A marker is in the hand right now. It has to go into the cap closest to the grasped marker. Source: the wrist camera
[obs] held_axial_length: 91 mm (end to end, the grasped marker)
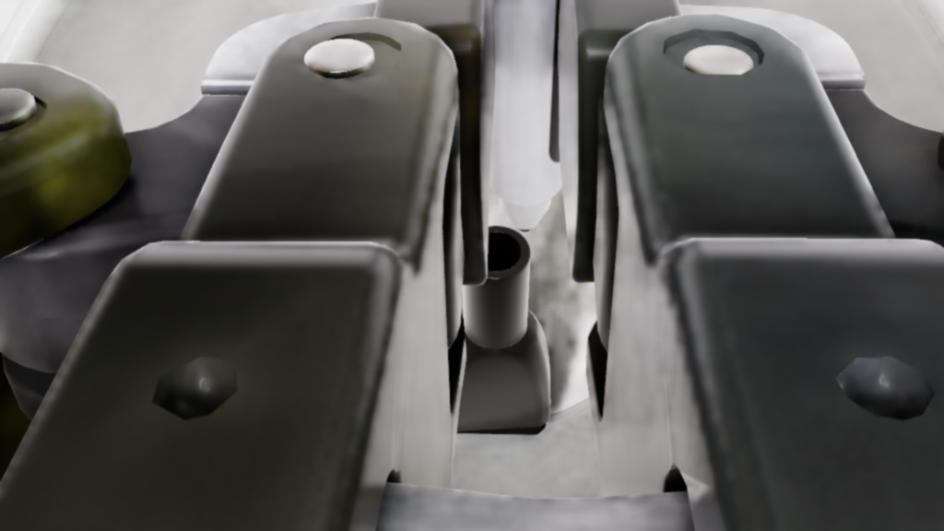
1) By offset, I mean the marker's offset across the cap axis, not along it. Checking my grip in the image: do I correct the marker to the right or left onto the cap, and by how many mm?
Left, 4 mm

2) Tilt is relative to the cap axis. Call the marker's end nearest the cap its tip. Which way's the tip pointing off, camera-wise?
Away from the camera.

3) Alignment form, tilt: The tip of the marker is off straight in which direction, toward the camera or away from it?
The tip is off straight by 12° away from the camera.

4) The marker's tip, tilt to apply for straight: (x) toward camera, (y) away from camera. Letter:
x

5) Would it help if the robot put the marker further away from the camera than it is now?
Yes

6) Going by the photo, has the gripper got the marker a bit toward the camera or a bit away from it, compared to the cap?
A bit toward the camera, 3 mm.

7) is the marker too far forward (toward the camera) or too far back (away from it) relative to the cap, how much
too far forward, 3 mm
